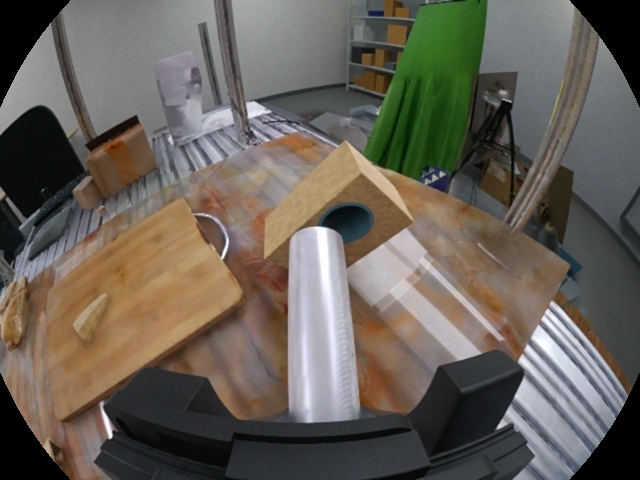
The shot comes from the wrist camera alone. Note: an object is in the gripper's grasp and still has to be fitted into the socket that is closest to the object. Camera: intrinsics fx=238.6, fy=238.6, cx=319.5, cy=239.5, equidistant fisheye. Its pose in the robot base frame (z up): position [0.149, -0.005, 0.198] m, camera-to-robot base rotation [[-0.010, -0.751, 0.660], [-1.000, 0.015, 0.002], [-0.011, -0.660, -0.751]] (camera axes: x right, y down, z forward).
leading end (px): (316, 242)
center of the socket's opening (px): (346, 224)
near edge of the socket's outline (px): (343, 206)
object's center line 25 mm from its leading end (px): (317, 271)
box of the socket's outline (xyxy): [321, 205, 370, 241]
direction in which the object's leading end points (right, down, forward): [-0.05, -0.81, 0.58]
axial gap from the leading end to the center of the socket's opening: 16.3 mm
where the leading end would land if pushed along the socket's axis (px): (313, 227)
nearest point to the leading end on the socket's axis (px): (350, 239)
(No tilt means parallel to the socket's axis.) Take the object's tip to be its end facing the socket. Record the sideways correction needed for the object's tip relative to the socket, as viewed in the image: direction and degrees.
Left, 5.7°
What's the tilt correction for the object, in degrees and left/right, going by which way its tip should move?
5.7° left
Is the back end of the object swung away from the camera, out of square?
Yes
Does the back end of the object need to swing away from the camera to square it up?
No
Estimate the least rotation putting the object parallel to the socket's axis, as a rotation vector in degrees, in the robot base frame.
[-1, 6, 5]
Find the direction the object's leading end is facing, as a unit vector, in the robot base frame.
[0.99, 0.04, 0.10]
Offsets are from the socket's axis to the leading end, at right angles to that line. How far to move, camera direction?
5.2 mm away from the camera.
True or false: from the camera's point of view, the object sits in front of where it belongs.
True
